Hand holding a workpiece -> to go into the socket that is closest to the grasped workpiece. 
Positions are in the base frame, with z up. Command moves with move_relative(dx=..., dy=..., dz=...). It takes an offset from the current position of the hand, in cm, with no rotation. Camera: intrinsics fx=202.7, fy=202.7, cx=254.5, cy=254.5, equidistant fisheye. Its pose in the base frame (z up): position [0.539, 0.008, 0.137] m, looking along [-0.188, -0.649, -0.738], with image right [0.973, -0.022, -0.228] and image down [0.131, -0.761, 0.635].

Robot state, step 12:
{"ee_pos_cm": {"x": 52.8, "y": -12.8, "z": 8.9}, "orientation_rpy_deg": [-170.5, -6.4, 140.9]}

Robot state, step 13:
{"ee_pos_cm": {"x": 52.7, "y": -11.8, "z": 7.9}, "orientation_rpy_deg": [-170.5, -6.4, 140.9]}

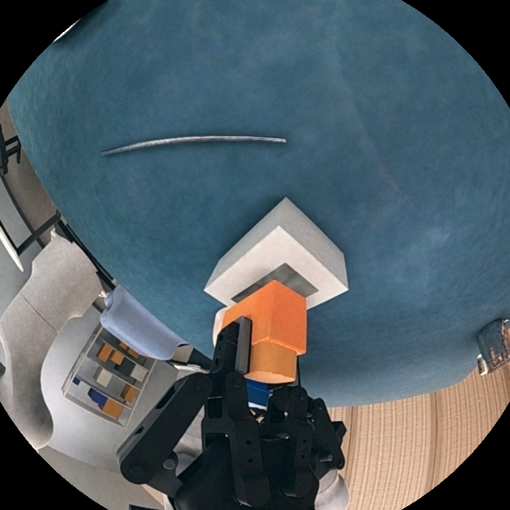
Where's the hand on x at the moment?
52.7 cm

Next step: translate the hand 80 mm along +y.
move_relative(dx=0.0, dy=8.0, dz=0.0)

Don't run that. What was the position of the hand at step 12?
{"x": 52.8, "y": -12.8, "z": 8.9}

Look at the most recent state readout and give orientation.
[-170.5, -6.4, 140.9]
